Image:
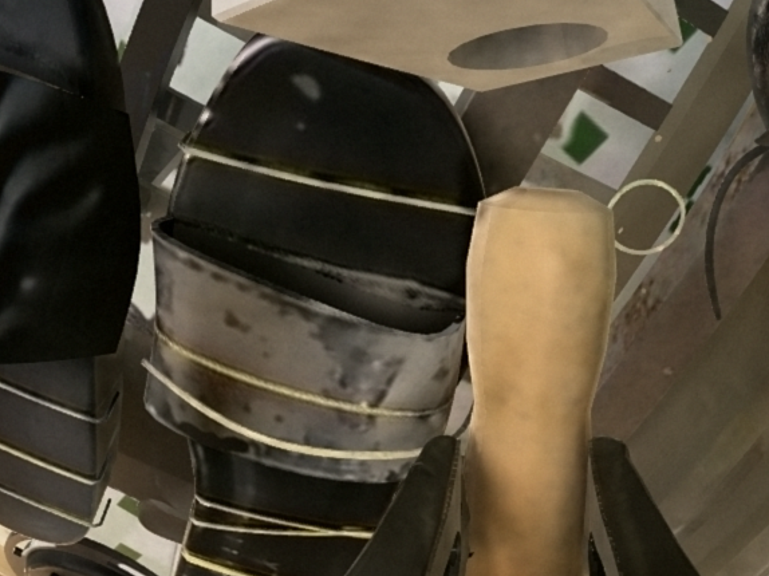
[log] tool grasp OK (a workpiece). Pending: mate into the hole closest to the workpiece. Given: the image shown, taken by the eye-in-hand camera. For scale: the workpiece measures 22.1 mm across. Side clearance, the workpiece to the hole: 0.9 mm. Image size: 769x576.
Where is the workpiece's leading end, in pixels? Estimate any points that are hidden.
(547, 189)

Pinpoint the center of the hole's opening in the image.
(528, 48)

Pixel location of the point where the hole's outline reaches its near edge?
(525, 26)

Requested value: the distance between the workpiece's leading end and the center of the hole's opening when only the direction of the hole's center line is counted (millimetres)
20.6

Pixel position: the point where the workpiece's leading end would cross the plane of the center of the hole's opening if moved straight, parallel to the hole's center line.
(526, 55)

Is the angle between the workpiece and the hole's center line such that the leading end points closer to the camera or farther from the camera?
Closer

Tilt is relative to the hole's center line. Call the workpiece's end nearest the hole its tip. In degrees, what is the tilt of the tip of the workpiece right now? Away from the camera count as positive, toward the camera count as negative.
-5°

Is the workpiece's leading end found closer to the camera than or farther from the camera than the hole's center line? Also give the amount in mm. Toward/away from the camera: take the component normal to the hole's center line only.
3.9 mm farther

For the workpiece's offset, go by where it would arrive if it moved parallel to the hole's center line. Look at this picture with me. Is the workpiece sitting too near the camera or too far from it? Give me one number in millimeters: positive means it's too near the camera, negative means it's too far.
-3.9 mm

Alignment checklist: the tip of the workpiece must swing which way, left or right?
left
